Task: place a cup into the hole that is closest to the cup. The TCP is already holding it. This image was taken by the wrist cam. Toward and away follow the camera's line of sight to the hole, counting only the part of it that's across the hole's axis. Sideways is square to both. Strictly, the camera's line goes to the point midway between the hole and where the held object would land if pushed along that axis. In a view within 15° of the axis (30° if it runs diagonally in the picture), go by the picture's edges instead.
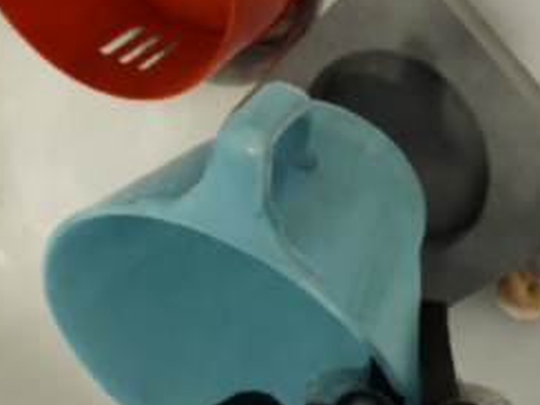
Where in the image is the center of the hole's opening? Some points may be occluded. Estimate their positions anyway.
[384, 155]

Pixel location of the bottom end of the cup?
[325, 183]

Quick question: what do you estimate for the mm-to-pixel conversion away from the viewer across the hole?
2.4

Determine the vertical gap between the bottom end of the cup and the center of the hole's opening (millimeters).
20.1

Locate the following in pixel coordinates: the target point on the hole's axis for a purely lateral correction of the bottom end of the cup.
[355, 175]

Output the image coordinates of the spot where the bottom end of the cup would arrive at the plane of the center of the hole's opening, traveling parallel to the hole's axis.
[355, 162]

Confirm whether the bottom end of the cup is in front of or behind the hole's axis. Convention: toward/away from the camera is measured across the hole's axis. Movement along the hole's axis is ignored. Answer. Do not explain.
behind

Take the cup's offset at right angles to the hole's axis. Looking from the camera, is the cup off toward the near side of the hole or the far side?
Far side

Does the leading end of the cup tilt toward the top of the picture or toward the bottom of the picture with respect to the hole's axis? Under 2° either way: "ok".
up

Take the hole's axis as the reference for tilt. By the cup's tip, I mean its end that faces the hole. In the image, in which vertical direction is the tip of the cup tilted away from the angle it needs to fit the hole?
Up
